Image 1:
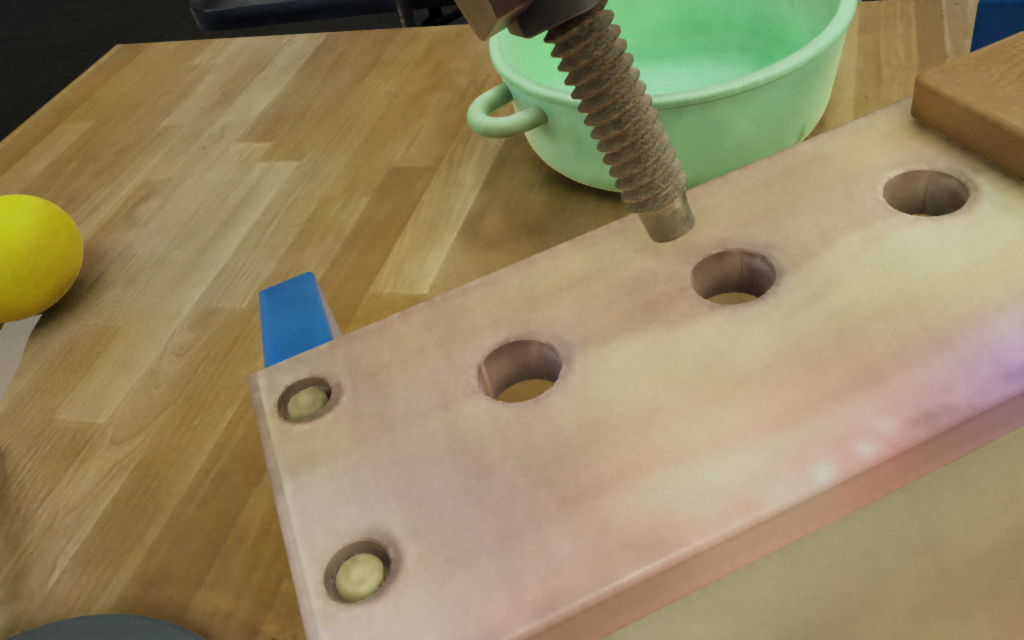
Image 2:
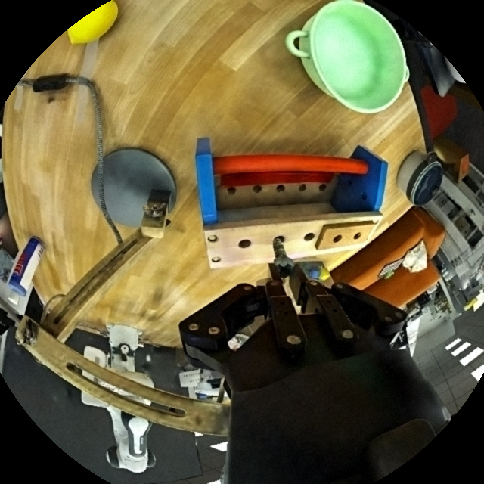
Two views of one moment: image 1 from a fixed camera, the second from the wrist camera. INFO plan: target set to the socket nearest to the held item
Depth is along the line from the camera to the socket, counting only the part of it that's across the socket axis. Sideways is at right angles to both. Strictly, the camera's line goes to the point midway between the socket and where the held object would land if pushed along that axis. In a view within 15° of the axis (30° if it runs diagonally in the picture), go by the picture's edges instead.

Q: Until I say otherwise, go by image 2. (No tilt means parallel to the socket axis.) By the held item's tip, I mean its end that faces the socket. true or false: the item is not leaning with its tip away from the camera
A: false

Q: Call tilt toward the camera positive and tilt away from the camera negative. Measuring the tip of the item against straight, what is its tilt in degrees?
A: -21.0°

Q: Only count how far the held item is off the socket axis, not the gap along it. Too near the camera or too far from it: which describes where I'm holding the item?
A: Too near the camera.

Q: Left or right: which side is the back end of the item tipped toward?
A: Left

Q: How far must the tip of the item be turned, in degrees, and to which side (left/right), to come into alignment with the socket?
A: 3.1 degrees, left

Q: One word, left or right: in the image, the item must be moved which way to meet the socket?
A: right
